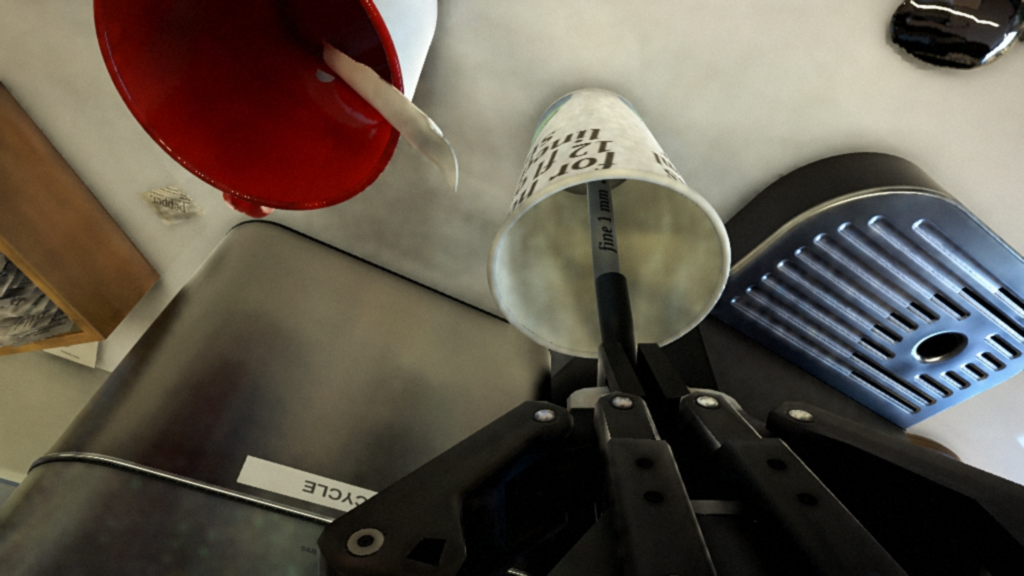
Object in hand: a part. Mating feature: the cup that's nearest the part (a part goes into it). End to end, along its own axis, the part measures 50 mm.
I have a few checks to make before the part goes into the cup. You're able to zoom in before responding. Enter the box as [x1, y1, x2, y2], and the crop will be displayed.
[370, 30, 820, 480]
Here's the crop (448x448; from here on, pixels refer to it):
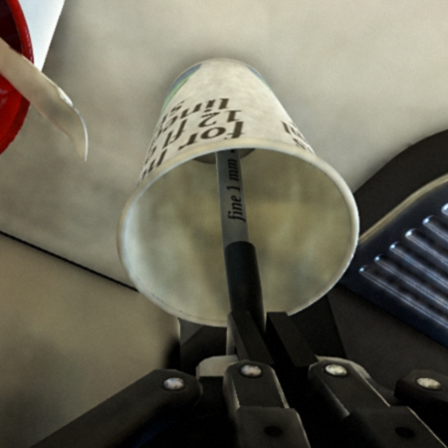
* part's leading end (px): (239, 251)
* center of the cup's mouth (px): (234, 248)
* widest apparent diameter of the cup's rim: 227 px
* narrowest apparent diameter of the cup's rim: 173 px
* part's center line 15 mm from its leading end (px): (243, 283)
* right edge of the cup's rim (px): (351, 232)
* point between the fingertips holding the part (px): (252, 342)
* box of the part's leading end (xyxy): [223, 240, 255, 262]
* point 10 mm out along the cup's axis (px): (237, 266)
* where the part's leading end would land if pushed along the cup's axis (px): (239, 249)
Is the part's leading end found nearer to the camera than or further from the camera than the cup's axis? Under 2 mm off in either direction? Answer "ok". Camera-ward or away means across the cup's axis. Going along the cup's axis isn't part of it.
ok
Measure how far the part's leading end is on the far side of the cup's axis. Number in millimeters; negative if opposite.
0.6
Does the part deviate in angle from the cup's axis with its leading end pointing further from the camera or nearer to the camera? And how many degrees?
8° nearer
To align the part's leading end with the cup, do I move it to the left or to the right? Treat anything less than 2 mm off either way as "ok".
ok
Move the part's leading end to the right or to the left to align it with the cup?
left
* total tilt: 8°
